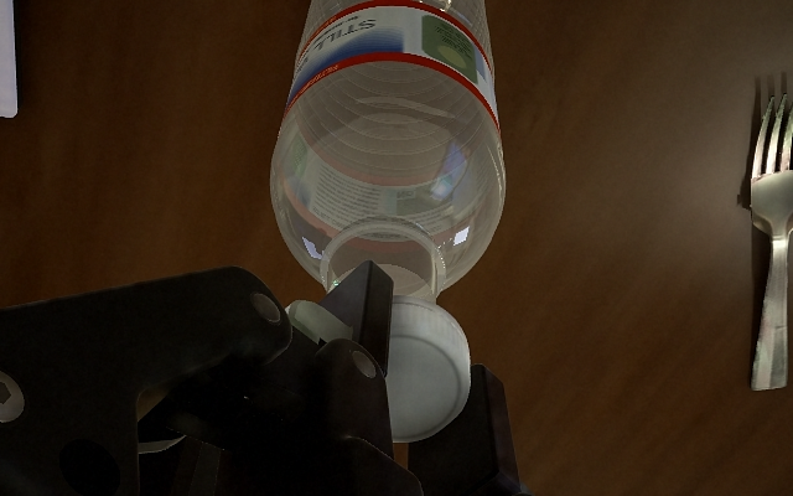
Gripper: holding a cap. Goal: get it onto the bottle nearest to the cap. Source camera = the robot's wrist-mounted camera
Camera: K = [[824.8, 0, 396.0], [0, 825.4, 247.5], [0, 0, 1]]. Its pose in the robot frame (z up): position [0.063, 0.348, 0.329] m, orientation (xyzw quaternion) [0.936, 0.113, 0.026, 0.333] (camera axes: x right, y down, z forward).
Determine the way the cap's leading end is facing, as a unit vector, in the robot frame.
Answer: [0.05, -0.25, -0.97]

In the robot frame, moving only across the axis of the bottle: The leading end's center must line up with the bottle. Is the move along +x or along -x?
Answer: -x

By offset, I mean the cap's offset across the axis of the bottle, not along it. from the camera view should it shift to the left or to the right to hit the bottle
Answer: to the left

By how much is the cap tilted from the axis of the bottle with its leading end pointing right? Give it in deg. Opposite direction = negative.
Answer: 0.0

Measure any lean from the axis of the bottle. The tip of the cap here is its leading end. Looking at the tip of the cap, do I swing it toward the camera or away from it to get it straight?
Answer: Toward

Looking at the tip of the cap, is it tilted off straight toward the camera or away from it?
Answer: Away

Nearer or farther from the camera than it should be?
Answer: nearer

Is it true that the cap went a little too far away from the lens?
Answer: No

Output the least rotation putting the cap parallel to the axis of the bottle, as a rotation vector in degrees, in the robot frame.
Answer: [14, 3, 0]

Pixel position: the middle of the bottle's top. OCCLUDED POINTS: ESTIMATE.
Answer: (380, 305)

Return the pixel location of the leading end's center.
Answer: (399, 356)

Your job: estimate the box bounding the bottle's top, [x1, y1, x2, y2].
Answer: [325, 263, 435, 344]

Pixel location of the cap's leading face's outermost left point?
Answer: (330, 352)

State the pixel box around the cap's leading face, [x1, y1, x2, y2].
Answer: [330, 294, 469, 413]

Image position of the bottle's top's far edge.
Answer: (379, 344)

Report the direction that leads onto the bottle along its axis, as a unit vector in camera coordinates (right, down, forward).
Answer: [0.03, -0.63, 0.78]

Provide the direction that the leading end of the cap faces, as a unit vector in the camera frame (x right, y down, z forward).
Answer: [0.02, -0.41, 0.91]

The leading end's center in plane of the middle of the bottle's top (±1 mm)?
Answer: no

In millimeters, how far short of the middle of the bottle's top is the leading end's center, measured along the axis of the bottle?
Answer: 17 mm

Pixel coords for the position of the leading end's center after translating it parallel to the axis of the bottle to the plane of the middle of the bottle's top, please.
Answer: (401, 300)

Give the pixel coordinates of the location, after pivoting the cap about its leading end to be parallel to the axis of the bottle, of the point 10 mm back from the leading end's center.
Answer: (398, 393)

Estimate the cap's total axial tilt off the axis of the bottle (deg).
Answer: 14.7°
